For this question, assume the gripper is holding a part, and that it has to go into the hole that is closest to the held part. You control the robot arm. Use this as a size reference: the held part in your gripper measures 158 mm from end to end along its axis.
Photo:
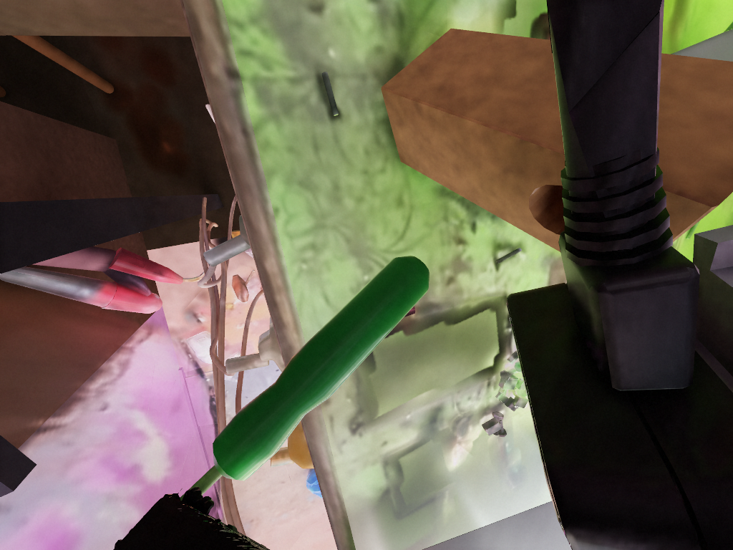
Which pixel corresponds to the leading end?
(418, 266)

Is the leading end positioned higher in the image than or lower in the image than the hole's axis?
Higher

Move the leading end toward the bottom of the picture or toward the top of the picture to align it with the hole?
Down

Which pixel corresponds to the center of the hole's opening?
(558, 212)

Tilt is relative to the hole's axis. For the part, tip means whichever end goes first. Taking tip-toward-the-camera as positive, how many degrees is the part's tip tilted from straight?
-12.9 degrees

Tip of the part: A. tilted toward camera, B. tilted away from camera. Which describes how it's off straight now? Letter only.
B

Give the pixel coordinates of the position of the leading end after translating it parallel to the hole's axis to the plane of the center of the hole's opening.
(488, 202)

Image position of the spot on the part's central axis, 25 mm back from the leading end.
(370, 314)

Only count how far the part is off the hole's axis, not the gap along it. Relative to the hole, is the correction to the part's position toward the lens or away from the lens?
Toward the lens
